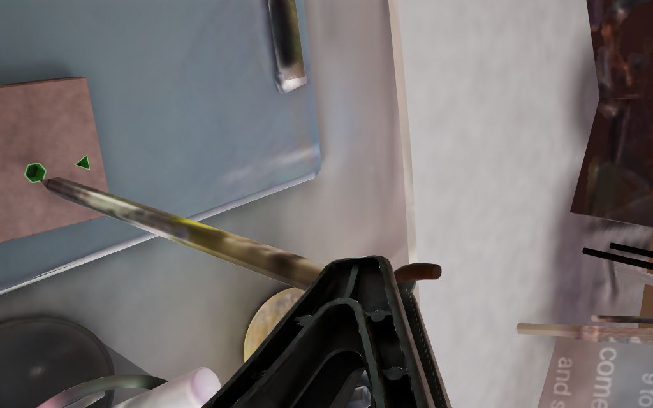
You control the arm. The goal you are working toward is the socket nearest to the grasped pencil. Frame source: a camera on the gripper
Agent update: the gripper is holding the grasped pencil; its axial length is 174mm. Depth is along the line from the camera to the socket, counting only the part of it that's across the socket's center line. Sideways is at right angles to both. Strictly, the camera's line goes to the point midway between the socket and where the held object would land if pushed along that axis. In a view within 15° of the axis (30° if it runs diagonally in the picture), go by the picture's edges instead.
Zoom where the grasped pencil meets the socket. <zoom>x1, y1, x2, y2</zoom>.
<zoom>0, 130, 100, 230</zoom>
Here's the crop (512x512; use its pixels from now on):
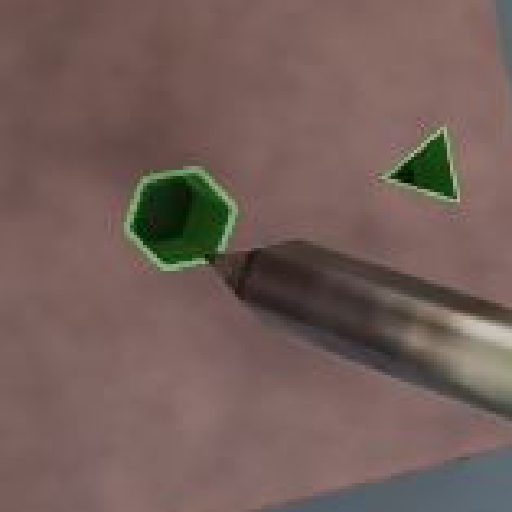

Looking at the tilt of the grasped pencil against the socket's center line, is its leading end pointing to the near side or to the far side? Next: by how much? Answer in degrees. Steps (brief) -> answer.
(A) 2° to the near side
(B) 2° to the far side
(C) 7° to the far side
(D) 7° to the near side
If it were straight, the grasped pencil would be seen about 16° from end-on
It's seen about 23° from end-on
Its back end leans 23 - 16 = 7° to the far side, so its leading end points to the near side
Answer: D

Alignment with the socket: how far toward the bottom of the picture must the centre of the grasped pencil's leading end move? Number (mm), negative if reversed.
-1.8

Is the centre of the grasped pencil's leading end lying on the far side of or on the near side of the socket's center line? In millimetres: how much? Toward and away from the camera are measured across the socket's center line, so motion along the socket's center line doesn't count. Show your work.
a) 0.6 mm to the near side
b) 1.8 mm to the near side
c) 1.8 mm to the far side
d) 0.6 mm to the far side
Leading end at (207, 257), socket at (181, 218)
Gap along the axis ≈ 5.2 mm
Pushed straight in, it lands at (190, 248)
Its miss has a component of 23.3 px to the far side
Scale that way ≈ 13.14 px/mm
Offset = 23.3 / 13.14 = 1.8 mm
Answer: c

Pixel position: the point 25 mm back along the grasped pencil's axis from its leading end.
(343, 305)

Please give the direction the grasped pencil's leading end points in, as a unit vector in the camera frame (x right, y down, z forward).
[-0.72, -0.17, 0.67]

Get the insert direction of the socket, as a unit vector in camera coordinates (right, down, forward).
[-0.63, -0.16, 0.76]

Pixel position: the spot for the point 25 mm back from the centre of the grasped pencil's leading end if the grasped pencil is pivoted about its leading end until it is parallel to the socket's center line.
(296, 303)
